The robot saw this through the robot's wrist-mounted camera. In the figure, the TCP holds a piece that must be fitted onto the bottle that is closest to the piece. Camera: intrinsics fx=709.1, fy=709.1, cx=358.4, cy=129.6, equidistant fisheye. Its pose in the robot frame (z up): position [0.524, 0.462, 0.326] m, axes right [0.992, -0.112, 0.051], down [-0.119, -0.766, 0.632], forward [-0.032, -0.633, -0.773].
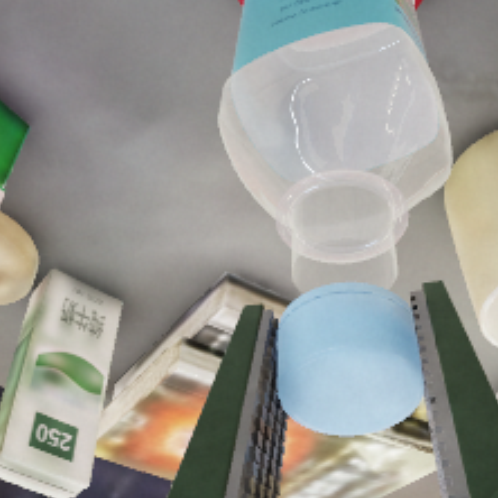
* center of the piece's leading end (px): [347, 331]
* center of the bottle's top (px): [342, 221]
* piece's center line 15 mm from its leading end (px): [350, 382]
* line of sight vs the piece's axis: 46°
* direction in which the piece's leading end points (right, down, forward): [-0.06, -0.50, 0.86]
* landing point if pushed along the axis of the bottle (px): [342, 231]
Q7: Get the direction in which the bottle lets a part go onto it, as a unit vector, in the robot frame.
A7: [0.00, 0.00, -1.00]
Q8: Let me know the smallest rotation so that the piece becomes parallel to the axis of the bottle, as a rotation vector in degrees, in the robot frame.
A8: [9, -2, 0]
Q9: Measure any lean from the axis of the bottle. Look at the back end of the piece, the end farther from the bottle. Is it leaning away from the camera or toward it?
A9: Toward it
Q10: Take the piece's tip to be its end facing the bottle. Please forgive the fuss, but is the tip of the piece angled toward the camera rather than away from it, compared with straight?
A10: No
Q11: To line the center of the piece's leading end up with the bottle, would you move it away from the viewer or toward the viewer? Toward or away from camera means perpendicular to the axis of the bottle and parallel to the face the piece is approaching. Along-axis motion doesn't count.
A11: toward
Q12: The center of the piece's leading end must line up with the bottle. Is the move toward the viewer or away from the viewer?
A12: toward
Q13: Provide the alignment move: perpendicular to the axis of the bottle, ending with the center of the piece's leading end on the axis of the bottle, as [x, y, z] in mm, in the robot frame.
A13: [0.4, 3.6, 0.0]
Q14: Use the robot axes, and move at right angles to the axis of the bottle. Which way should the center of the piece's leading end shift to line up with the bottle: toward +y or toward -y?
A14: +y
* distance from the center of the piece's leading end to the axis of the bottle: 3.6 mm
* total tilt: 9°
